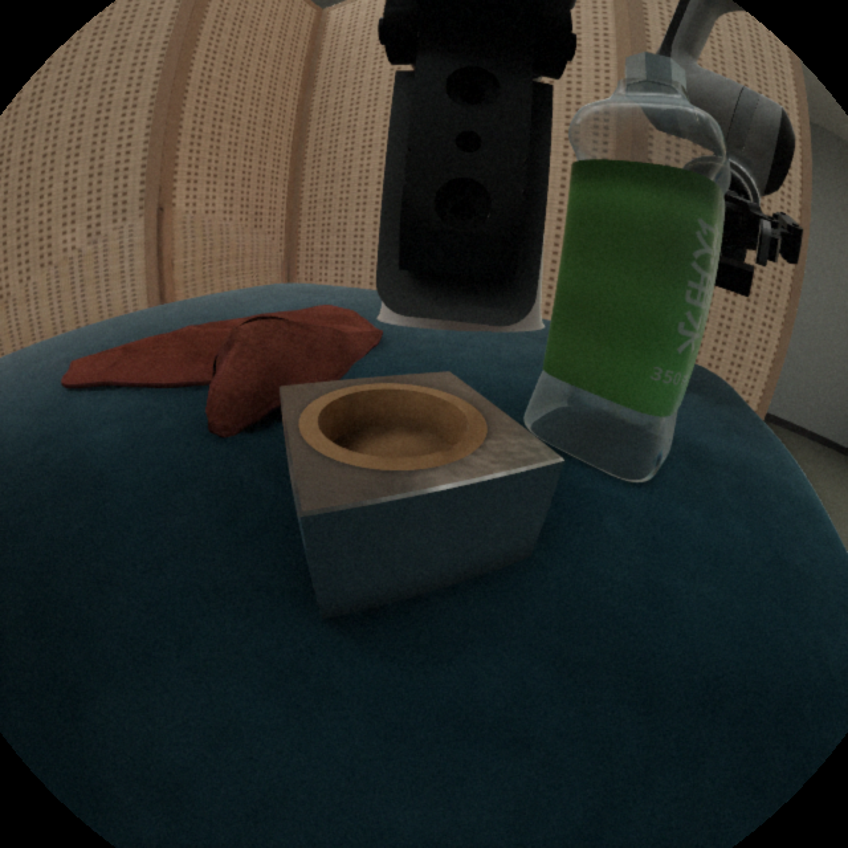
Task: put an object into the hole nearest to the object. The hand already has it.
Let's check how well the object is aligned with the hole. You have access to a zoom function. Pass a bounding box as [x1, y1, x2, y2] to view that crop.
[250, 140, 670, 560]
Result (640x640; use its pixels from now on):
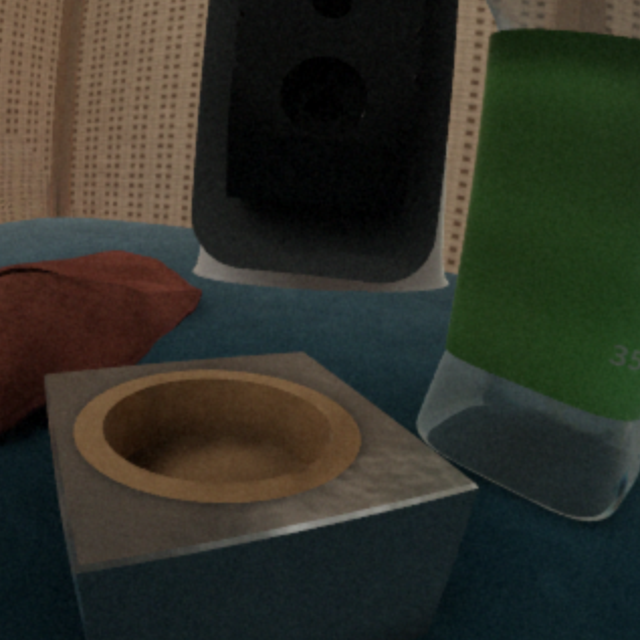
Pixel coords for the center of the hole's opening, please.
(218, 421)
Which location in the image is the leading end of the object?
(321, 270)
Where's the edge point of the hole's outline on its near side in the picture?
(203, 484)
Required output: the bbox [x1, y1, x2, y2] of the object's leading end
[193, 257, 448, 291]
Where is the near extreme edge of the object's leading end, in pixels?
(333, 291)
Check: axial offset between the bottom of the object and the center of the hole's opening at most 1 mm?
No
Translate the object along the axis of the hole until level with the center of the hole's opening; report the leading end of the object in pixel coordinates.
(302, 432)
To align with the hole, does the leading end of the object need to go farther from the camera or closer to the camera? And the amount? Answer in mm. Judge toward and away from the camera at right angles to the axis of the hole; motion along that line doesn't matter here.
1.4 mm farther
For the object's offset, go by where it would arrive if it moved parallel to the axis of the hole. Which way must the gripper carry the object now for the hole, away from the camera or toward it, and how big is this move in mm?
Away from the camera, 1.4 mm.
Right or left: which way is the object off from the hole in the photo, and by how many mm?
Right, 12.4 mm
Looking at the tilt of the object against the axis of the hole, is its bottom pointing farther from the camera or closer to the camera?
Closer
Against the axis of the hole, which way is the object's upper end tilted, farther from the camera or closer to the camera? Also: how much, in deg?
3° farther
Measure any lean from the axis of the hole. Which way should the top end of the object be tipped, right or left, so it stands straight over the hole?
It should be tipped right.
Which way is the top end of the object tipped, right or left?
It's tipped left.
